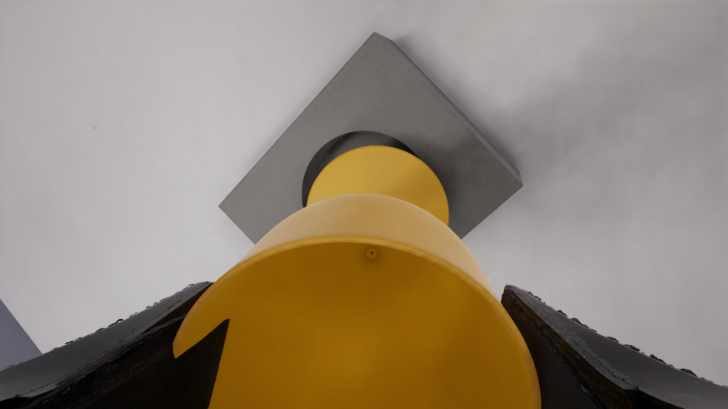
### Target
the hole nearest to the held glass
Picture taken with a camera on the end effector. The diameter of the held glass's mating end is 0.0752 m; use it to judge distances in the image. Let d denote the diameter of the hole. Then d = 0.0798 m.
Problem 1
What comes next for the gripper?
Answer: Tilt the held glass's rear end 10° left, pivoting on its leading end. Shift the held glass 13.9 mm left and 2.4 mm up in the image. Then push it straight in.
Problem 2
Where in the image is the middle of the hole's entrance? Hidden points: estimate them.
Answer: [365, 198]
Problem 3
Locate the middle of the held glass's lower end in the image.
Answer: [376, 216]
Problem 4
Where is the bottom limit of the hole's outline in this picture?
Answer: [365, 262]
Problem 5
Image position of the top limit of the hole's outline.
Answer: [365, 130]
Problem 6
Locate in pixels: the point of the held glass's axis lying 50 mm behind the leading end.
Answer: [372, 246]
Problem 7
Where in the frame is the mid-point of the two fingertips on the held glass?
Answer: [354, 275]
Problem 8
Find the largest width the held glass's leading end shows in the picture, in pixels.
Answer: 142 px
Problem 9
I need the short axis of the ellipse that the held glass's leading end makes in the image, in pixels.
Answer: 136 px
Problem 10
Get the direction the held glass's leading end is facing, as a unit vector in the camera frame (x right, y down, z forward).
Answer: [0.06, -0.24, 0.97]
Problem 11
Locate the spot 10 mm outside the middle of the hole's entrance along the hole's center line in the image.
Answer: [361, 202]
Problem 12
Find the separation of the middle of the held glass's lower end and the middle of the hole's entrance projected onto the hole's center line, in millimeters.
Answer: 31.1 mm
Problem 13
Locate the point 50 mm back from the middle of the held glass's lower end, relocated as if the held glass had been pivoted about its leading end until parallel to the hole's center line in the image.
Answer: [352, 242]
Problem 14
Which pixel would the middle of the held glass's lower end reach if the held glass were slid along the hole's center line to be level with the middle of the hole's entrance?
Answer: [388, 203]
